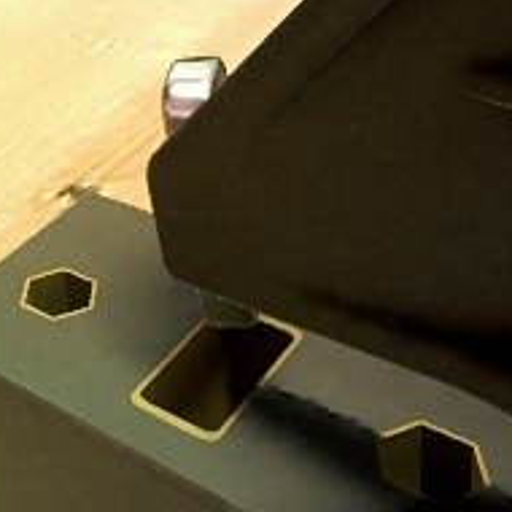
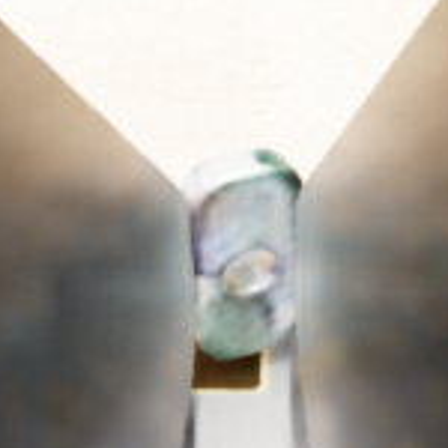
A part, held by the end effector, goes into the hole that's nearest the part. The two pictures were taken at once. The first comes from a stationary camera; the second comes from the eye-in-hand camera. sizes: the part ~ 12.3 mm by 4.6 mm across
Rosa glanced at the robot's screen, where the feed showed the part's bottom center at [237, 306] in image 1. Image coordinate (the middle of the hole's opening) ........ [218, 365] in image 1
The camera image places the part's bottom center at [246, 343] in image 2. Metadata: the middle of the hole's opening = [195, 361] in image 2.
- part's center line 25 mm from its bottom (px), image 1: [191, 73]
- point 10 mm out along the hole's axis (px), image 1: [213, 277]
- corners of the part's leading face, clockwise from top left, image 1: [219, 277], [265, 277], [257, 339], [207, 338]
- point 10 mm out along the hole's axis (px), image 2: [187, 309]
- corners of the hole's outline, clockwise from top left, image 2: [134, 334], [262, 335], [260, 390], [126, 387]
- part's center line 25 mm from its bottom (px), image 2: [240, 166]
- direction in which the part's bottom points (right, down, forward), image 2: [0.02, 0.86, 0.51]
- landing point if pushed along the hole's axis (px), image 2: [247, 353]
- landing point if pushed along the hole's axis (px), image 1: [238, 324]

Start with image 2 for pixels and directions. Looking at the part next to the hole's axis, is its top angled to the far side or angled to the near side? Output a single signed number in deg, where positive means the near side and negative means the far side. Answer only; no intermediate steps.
-8

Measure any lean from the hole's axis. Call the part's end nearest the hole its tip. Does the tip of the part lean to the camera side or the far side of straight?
It leans to the camera side, by 8°.

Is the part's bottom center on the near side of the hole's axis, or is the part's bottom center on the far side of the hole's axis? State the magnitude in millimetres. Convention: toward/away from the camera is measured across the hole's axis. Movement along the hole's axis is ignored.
0 mm

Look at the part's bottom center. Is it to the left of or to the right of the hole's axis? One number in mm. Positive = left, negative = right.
-6

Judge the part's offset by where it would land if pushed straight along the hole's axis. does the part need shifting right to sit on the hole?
no

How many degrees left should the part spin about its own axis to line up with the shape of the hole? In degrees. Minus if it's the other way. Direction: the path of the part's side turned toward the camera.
24

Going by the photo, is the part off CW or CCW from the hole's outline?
It's off 24° CCW.

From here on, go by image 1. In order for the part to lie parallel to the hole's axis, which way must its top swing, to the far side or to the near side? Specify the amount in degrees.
near side, 5°

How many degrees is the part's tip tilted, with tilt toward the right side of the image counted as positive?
7°

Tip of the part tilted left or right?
Right
